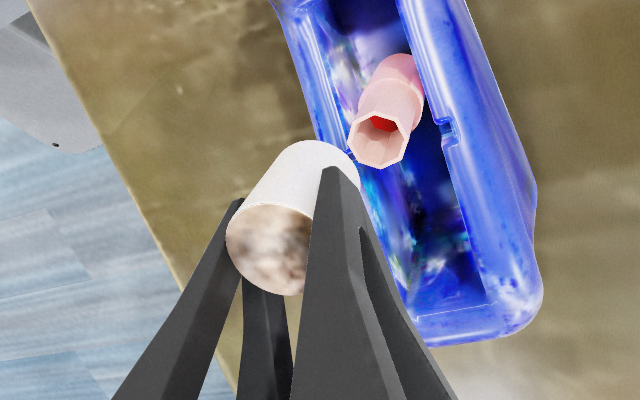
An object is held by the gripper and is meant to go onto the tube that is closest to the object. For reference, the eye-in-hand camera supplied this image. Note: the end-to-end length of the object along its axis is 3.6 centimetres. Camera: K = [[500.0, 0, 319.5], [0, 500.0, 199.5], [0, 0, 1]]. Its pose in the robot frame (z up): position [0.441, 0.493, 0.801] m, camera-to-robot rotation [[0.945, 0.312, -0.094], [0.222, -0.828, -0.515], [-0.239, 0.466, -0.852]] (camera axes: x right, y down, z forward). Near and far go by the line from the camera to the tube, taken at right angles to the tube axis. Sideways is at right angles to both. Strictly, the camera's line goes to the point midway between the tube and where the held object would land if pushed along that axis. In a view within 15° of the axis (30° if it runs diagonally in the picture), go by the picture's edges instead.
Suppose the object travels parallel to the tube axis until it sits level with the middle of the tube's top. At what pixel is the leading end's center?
(338, 141)

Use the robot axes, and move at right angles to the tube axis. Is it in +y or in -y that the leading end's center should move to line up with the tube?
+y

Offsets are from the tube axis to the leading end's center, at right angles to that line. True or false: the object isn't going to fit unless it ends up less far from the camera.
True

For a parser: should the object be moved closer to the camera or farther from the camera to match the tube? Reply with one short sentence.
It should be moved closer to the camera.

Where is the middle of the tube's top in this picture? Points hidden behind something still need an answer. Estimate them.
(377, 140)

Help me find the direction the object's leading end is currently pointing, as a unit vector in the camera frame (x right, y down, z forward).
[0.24, -0.48, 0.84]

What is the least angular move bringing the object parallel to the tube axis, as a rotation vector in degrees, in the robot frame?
[-1, 0, 0]

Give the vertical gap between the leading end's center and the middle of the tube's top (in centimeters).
3.1 cm

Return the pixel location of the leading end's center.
(316, 181)

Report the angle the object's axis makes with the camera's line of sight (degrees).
30.9°

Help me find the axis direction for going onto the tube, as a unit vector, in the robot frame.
[0.00, 0.00, -1.00]

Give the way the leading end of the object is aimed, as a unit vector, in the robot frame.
[0.00, 0.02, -1.00]
